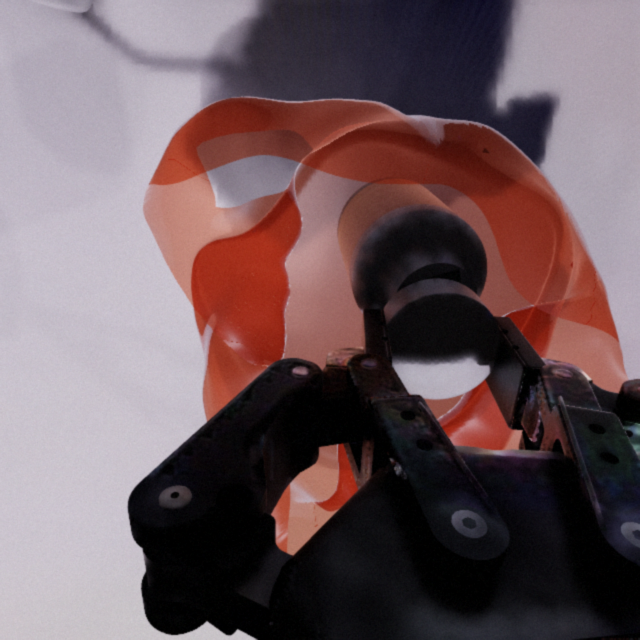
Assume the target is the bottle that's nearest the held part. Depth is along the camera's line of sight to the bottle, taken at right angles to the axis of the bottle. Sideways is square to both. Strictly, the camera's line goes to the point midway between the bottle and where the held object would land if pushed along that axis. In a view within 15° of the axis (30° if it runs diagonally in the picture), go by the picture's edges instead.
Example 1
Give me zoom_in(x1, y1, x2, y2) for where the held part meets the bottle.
zoom_in(320, 210, 530, 420)
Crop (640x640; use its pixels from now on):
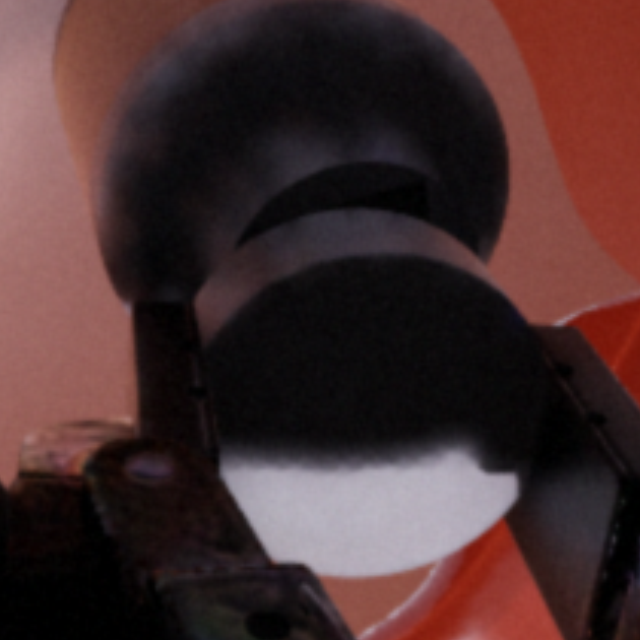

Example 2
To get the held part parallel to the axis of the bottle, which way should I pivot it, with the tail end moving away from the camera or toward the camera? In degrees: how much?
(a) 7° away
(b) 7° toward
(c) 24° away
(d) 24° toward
a

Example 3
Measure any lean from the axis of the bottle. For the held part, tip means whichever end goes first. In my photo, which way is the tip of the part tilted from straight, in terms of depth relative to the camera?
Away from the camera

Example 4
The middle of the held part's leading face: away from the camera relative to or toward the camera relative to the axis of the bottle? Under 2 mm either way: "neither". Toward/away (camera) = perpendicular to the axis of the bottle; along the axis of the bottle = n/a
Away

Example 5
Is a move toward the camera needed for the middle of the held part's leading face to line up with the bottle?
Yes
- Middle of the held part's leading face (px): (342, 368)
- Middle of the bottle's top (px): (352, 282)
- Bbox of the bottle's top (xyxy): [225, 160, 479, 393]
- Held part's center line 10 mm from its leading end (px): (358, 406)
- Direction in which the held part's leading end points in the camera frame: [0.04, -0.39, 0.92]

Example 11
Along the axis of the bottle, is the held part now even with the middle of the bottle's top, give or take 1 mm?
No
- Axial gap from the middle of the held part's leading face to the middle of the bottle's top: 9.1 mm
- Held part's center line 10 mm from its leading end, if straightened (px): (367, 412)
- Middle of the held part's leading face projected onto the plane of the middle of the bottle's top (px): (322, 332)
